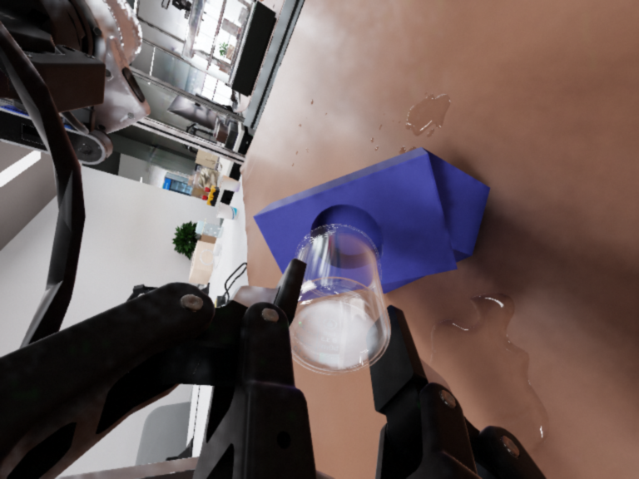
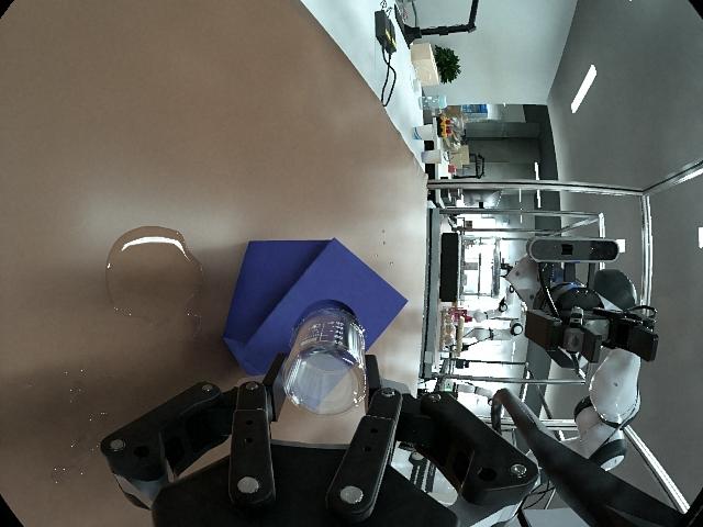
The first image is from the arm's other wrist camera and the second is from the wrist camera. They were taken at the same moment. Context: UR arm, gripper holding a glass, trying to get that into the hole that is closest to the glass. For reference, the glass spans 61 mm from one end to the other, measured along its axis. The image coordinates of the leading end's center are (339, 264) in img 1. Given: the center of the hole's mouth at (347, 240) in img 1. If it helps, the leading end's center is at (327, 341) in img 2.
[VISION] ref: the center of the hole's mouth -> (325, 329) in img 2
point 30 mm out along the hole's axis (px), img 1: (340, 261)
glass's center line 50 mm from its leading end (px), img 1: (338, 323)
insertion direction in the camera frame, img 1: [0.22, -0.42, 0.88]
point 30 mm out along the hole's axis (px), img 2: (327, 340)
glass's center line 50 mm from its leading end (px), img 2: (321, 376)
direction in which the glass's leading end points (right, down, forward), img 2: [-0.01, -0.12, 0.99]
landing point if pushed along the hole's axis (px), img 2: (325, 329)
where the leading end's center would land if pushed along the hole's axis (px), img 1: (346, 240)

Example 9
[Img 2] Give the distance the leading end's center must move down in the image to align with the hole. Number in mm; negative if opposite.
-0.1

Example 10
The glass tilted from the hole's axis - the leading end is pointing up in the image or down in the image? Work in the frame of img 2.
up

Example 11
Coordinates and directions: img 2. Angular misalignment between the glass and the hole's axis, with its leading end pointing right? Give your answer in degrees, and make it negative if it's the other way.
6.7
